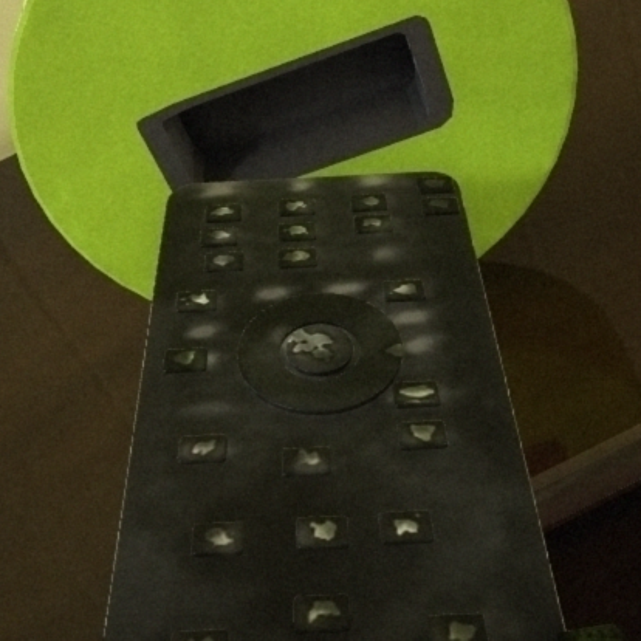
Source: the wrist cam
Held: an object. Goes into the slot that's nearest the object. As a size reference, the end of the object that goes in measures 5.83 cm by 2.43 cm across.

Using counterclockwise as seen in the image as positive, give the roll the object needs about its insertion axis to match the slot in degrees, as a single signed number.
17

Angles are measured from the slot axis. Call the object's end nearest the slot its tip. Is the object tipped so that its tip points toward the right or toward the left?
Its tip points toward the right.

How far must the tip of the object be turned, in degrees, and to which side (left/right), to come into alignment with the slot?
4 degrees, left

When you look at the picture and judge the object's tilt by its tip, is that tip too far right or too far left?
The tip is too far right.

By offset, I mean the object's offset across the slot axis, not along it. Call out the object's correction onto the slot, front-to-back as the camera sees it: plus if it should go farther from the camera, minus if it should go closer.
-1.5 mm

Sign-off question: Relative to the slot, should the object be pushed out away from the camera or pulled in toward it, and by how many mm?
In toward the camera, 1.5 mm
